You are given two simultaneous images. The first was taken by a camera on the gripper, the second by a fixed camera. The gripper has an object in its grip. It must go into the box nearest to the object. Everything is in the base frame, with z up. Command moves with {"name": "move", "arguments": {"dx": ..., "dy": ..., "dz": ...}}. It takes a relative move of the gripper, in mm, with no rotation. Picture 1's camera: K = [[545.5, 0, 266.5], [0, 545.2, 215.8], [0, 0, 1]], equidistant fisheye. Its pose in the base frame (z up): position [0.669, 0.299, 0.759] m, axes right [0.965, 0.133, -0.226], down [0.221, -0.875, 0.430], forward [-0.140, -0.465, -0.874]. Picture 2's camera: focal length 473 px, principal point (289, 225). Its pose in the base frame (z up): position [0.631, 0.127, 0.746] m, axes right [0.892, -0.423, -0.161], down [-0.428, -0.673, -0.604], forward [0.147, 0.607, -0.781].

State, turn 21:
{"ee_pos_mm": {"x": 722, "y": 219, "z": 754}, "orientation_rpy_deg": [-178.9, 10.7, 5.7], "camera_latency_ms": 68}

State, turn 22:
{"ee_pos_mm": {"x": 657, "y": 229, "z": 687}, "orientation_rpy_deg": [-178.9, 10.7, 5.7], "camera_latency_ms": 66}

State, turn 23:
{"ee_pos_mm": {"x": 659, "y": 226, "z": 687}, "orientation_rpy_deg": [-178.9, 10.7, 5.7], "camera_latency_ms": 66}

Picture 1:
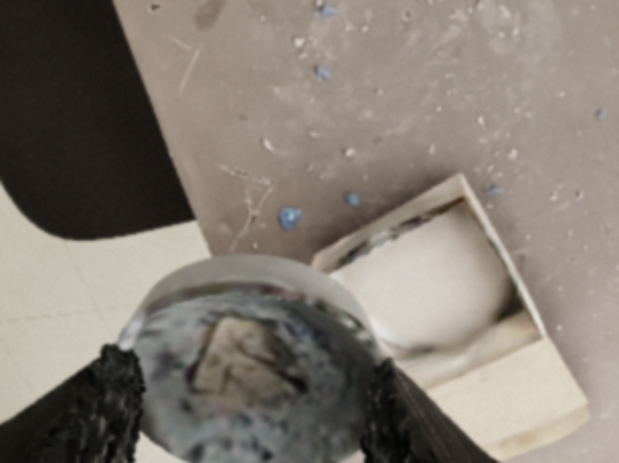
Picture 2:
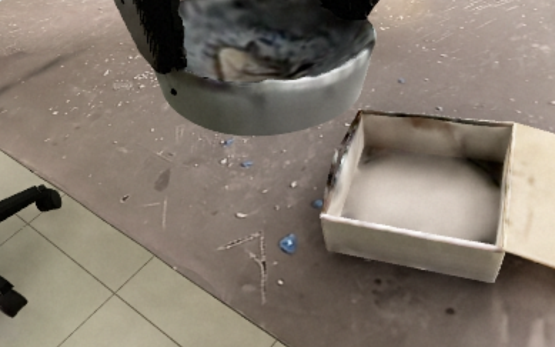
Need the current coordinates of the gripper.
{"x": 659, "y": 226, "z": 687}
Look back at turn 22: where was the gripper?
{"x": 657, "y": 229, "z": 687}
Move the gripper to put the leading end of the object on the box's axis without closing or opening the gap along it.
{"name": "move", "arguments": {"dx": 41, "dy": -12, "dz": 0}}
